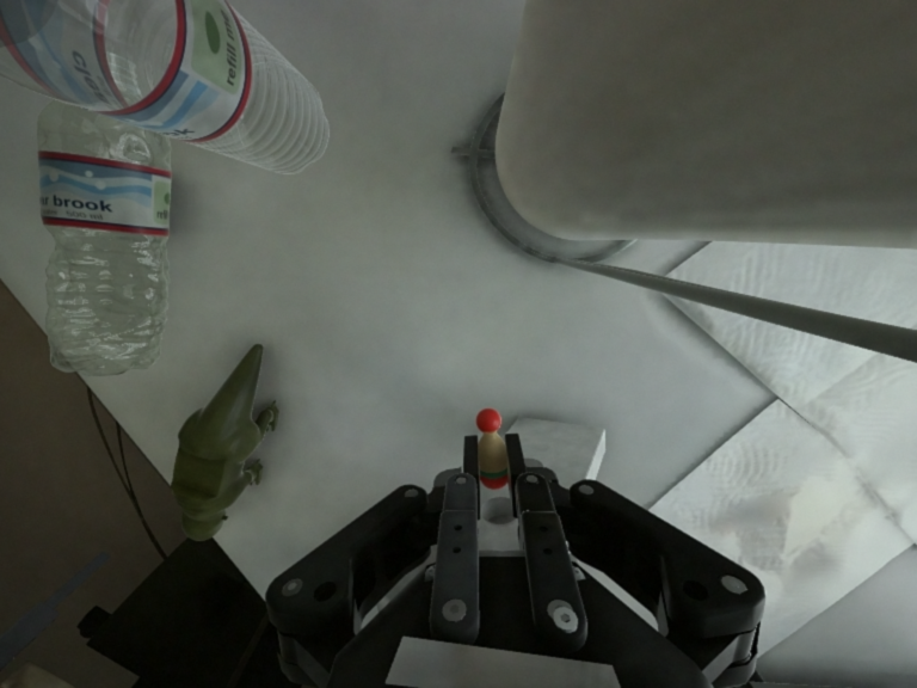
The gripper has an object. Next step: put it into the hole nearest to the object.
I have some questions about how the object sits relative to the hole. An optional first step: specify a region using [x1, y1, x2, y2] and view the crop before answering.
[390, 350, 600, 560]
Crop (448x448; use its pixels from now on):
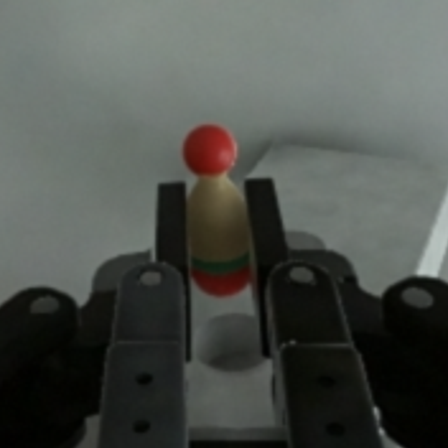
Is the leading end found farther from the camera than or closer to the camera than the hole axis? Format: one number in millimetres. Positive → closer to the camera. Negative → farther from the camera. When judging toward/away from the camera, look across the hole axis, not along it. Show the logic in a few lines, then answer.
Leading end at [222, 281], hole at [233, 341]
Gap along the axis ≈ 23.0 mm
Pushed straight in, it lands at [232, 365]
Its miss has a component of 23.7 px closer to the camera
Scale that way ≈ 2.9 px/mm
Offset = 23.7 / 2.9 = 8.2 mm
Answer: 8.2
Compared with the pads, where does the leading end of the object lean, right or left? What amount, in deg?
right, 2 degrees
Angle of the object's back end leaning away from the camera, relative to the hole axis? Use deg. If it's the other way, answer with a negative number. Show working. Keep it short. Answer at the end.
Leading end at [222, 281]
30 mm back along its center line: [211, 166]
If it were straight, that would be at [209, 165]
The difference has a component of 1.3 px closer to the camera
At about 2.17 px/mm, that's 1.3 / 2.17 = 0.6 mm
Its back end leans asin(0.6 / 30) = 1° that way, so its leading end points farther from the camera
Answer: -1
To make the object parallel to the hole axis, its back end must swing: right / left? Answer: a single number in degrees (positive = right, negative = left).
-1
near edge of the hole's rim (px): [237, 371]
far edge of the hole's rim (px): [230, 313]
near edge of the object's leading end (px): [224, 300]
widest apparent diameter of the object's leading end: 57 px
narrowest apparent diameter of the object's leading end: 36 px
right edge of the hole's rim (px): [275, 337]
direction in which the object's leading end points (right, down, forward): [0.11, 0.95, 0.28]
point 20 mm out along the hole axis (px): [225, 271]
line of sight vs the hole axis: 51 degrees
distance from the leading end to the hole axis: 8.2 mm
